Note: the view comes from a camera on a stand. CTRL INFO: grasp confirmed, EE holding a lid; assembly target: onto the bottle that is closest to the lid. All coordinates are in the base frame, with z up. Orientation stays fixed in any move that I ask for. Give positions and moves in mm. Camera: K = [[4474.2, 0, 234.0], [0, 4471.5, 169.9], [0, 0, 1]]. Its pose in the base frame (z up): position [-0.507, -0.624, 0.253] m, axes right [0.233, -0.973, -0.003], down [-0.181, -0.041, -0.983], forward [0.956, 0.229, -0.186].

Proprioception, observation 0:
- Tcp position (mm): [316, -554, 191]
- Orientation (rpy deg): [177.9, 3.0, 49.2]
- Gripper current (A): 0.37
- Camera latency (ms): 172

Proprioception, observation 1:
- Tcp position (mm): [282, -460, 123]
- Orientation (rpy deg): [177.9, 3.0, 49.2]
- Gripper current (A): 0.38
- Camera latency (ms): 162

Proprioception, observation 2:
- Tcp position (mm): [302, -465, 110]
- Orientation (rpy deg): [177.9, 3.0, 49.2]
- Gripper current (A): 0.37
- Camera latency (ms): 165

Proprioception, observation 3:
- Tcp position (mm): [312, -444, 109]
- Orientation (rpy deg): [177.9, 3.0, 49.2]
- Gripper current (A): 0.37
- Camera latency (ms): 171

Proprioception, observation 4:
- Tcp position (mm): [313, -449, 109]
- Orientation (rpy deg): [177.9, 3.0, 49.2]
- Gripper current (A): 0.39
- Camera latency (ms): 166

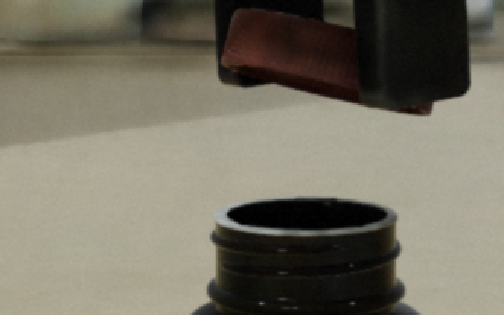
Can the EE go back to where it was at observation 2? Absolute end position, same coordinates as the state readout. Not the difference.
[302, -465, 110]

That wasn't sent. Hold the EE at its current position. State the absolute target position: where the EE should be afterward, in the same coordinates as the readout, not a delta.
[313, -449, 109]
